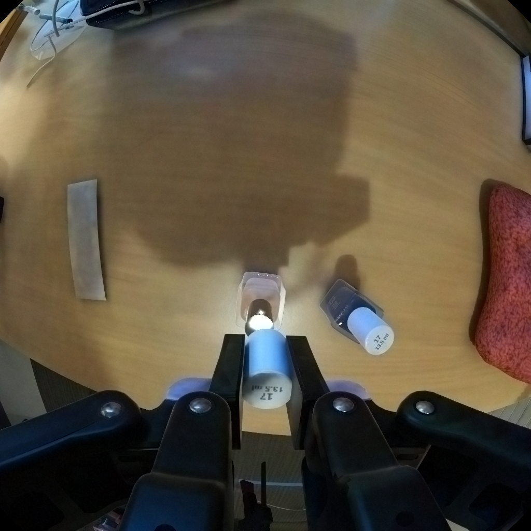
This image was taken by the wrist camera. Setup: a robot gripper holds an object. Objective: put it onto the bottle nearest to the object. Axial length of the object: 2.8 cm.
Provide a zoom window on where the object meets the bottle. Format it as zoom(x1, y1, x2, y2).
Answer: zoom(200, 280, 320, 400)
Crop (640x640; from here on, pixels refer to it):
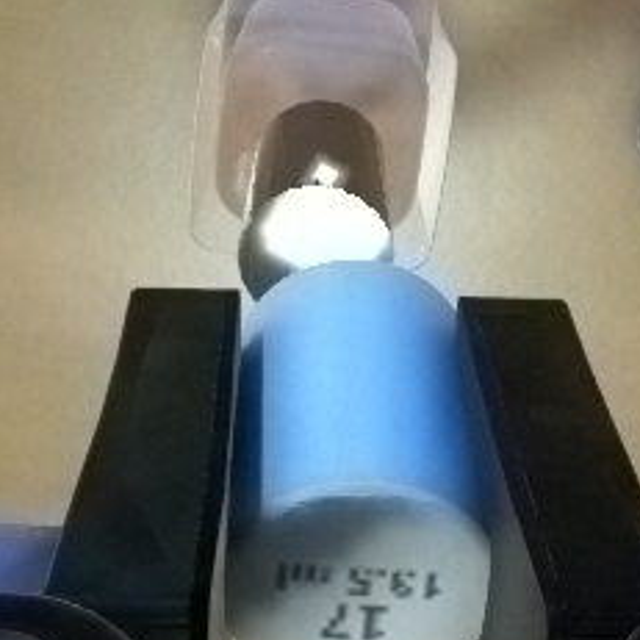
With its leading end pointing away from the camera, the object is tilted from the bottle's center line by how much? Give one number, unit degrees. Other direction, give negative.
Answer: -3
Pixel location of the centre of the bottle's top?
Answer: [316, 259]
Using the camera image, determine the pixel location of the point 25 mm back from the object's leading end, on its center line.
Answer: [357, 570]
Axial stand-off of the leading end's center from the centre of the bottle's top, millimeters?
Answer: 14 mm
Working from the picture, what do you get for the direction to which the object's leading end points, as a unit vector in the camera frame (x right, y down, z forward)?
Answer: [-0.01, -0.21, 0.98]
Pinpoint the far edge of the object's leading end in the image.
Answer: [351, 451]
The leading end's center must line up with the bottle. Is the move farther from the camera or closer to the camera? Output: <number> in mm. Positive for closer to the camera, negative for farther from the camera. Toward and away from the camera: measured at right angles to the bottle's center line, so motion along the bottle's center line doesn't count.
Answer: 2
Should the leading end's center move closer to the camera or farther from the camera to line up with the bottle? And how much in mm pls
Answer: Closer, 2 mm
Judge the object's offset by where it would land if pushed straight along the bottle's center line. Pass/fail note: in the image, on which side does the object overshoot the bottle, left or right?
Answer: Right
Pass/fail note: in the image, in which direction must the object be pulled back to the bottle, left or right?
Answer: Left
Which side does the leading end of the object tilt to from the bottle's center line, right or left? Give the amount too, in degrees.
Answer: 0°
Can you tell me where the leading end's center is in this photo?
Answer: [353, 358]
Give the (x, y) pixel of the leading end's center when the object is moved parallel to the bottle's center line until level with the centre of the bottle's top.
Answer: [351, 284]
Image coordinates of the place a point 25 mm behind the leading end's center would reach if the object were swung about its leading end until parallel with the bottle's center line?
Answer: [356, 553]
